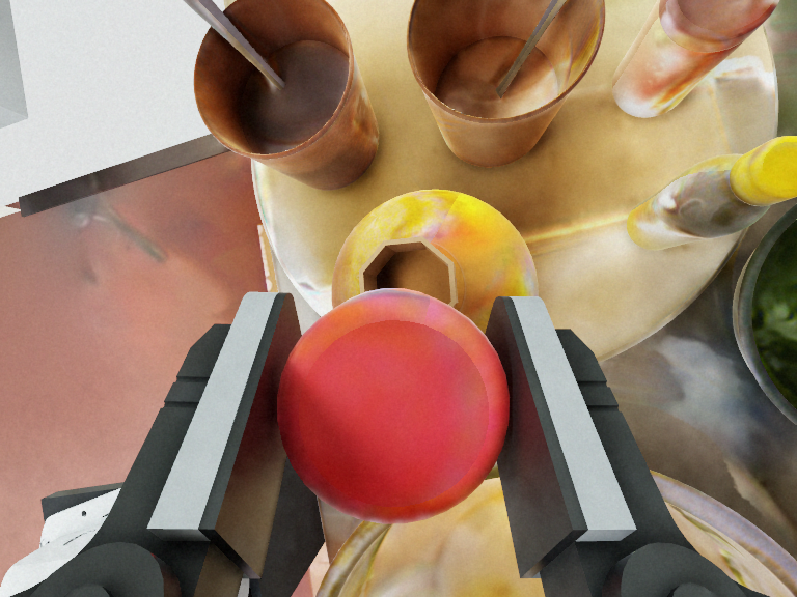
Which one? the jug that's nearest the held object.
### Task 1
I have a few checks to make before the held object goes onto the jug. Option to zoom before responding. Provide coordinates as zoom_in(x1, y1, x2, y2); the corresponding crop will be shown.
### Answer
zoom_in(160, 140, 590, 570)
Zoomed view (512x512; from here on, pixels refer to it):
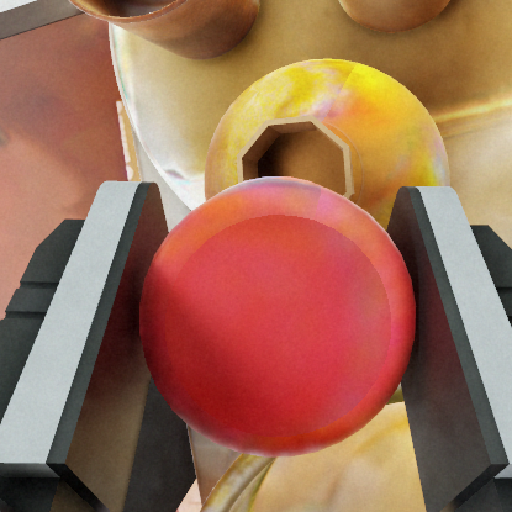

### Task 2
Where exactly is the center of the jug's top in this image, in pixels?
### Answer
(293, 174)

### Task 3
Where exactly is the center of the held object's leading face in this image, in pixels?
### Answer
(277, 281)

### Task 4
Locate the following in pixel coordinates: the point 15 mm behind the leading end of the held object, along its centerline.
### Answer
(278, 309)

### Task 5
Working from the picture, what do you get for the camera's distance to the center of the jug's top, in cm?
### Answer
11.4 cm

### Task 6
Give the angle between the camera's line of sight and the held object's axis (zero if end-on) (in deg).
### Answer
15

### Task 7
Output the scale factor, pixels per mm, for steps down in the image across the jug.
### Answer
4.1

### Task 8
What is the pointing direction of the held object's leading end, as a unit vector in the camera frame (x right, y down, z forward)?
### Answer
[-0.03, -0.06, 1.00]

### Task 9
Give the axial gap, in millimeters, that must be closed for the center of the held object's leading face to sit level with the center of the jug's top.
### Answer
Can't tell exactly from nearly end-on: about 25 to 37 mm. A side view would help.

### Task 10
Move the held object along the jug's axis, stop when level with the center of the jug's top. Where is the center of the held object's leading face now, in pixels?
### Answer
(306, 254)

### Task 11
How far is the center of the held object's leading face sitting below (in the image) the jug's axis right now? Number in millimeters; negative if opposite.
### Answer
19.6

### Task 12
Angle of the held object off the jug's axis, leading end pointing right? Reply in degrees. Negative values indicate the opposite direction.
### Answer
-12

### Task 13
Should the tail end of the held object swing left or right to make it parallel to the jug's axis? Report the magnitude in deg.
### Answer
12 degrees left
